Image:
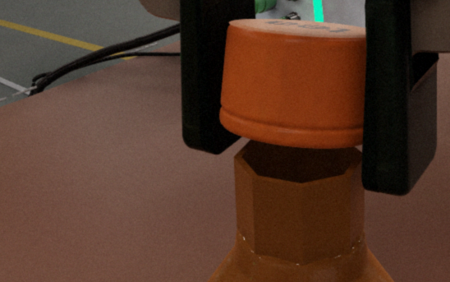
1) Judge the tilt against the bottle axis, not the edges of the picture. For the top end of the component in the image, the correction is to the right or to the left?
left
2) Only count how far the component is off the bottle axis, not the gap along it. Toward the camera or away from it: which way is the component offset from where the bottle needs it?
Away
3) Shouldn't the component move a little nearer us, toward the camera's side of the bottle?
Yes
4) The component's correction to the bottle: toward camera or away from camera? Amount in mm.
Toward camera, 2.6 mm.
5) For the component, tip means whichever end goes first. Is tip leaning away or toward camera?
toward
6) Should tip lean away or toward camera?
away
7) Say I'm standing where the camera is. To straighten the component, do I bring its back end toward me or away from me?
Toward
